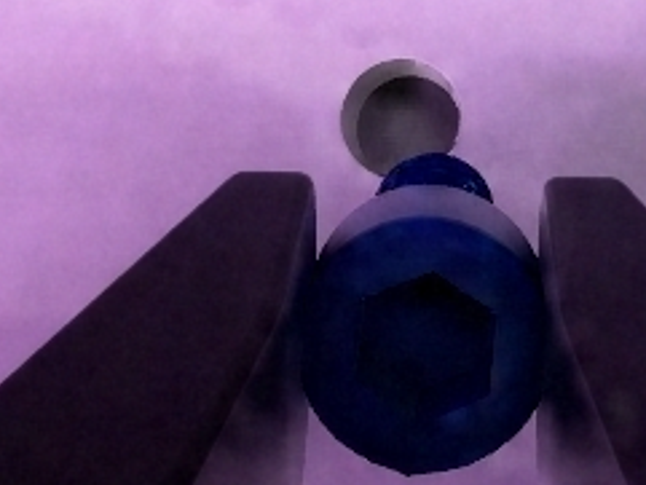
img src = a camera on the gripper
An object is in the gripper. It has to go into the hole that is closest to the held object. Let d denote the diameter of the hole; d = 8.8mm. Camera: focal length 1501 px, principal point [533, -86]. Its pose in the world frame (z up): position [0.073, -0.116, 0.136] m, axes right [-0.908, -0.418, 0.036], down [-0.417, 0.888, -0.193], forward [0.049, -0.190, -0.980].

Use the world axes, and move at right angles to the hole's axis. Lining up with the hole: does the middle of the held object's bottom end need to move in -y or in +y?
-y
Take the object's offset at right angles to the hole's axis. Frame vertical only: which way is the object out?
Toward the bottom
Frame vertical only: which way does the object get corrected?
Toward the top
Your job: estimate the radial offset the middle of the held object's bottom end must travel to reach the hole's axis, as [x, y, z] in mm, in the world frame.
[5.6, -5.1, 0.0]
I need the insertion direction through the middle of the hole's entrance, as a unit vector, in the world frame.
[0.00, 0.00, -1.00]
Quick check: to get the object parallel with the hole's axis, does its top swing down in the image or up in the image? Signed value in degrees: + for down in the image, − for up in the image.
-13
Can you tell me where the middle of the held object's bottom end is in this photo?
[433, 212]
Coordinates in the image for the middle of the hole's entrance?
[401, 118]
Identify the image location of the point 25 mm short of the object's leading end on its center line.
[422, 323]
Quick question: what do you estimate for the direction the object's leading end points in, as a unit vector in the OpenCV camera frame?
[-0.04, -0.03, 1.00]
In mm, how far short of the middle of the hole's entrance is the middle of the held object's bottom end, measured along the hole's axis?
Can't tell exactly from nearly end-on: roughly 9 to 21 mm. A side view would help.
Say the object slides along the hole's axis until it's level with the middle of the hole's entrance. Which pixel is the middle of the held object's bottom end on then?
[438, 211]
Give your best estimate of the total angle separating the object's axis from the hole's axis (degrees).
13 deg
